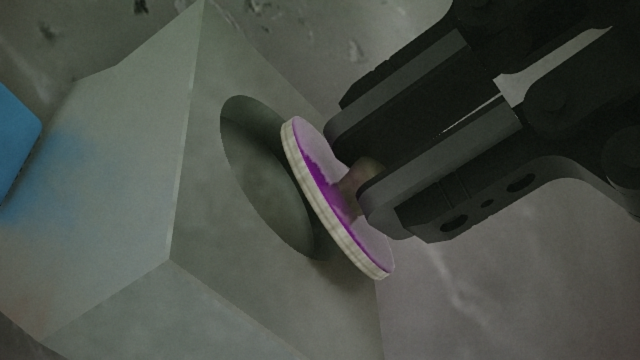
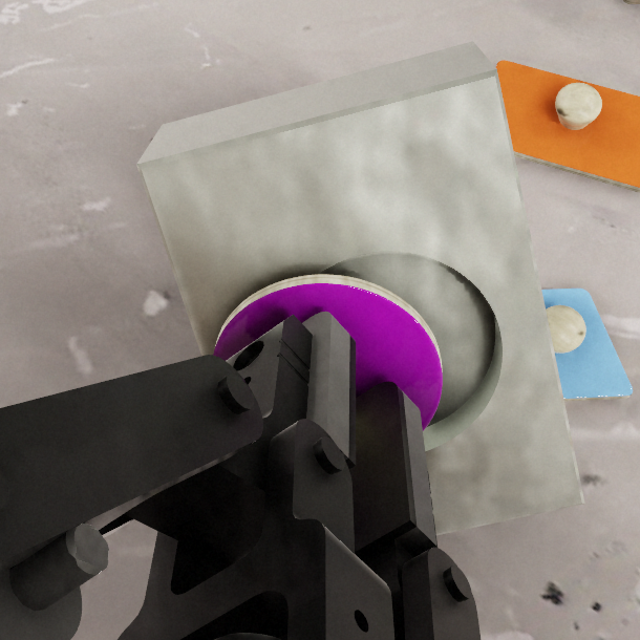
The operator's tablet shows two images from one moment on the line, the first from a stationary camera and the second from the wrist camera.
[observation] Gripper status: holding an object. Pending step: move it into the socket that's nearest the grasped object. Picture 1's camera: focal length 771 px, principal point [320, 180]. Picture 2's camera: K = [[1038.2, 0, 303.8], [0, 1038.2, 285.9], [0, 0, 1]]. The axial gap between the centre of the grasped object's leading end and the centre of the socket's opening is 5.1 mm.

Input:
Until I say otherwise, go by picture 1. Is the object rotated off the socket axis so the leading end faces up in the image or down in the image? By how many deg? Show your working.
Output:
Leading end at [332, 200]
10 mm back along its center line: [368, 178]
If it were straight, that would be at [367, 179]
The difference has a component of 0.2 px up in the image
At about 4.38 px/mm, that's 0.2 / 4.38 = 0.0 mm
Its back end leans asin(0.0 / 10) = 0° that way
Final answer: 0°

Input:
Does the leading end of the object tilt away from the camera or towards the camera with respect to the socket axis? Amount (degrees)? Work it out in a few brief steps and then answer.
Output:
If it were straight, the object would be seen about 68° from end-on
It's seen about 78° from end-on
Its back end leans 78 - 68 = 10° away from the camera, so its leading end points towards the camera
Final answer: Towards, 10°

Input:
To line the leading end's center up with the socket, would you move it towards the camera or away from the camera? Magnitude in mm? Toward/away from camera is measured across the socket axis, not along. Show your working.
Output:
Picture 1: leading end at [332, 200], socket at [285, 175]
Picture 2: leading end at [327, 370], socket at [387, 358]
Let g be the gap along the axis, d the offset away from picture 1's camera, and s the offset downward in picture 1
s ≈ 10.7 mm
In picture 1 it looks 6.1 mm out along the axis: 0.91 g + 0.41 d - 0.01 s = 6.1
In picture 2 it looks 0.8 mm out along the axis: 0.44 g + 0.79 d - 0.43 s = 0.8
Solving: g = 5.0 mm, d = 4.1 mm
Final answer: Towards, 4.1 mm
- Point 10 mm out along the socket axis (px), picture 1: [319, 154]
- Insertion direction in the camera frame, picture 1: [-0.78, 0.49, 0.38]
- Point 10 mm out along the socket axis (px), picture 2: [390, 383]
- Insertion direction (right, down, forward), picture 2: [0.02, -0.37, 0.93]
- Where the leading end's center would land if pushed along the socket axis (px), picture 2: [327, 358]
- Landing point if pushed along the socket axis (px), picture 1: [315, 211]
